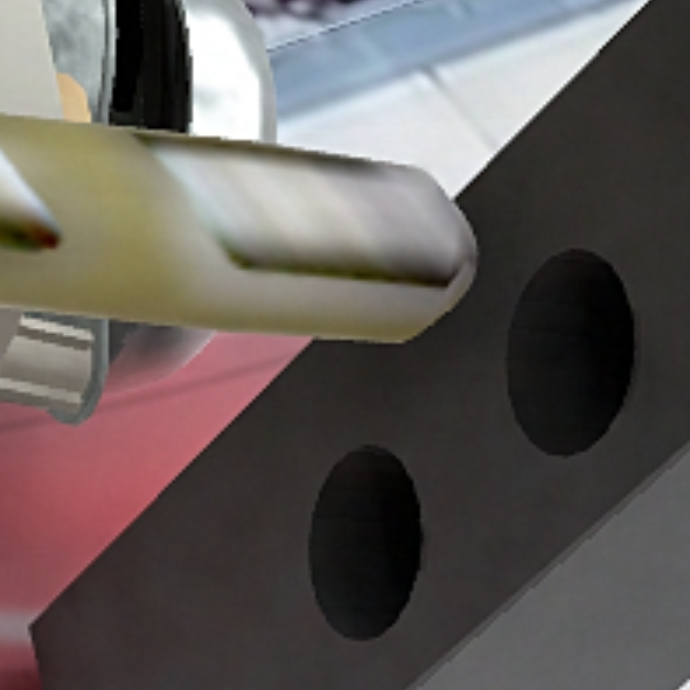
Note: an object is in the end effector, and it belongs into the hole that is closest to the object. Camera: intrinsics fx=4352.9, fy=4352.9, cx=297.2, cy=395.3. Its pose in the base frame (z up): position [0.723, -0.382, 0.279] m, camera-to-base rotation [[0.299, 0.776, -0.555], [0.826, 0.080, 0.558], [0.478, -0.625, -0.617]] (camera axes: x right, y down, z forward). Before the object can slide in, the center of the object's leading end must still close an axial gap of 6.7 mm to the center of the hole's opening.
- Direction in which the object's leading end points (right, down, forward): [0.84, 0.07, 0.54]
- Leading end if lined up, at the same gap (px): (499, 345)
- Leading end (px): (456, 260)
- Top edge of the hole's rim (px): (581, 248)

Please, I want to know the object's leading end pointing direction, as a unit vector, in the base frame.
[0.01, 1.00, 0.03]
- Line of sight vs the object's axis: 56 degrees

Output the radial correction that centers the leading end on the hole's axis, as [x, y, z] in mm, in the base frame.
[9.2, 0.0, 0.7]
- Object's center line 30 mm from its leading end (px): (123, 224)

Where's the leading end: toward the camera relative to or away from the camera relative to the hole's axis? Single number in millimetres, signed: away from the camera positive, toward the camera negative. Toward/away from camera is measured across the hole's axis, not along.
+6.9

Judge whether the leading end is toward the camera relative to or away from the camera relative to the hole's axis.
Away
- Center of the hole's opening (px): (568, 352)
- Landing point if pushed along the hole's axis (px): (524, 268)

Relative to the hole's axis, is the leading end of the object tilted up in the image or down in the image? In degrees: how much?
Up, 1 degree

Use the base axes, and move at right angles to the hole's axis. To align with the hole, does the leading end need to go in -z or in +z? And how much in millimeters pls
+z, 0.7 mm

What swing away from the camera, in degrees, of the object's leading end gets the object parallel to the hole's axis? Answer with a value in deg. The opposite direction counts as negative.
+1
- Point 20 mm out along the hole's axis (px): (357, 330)
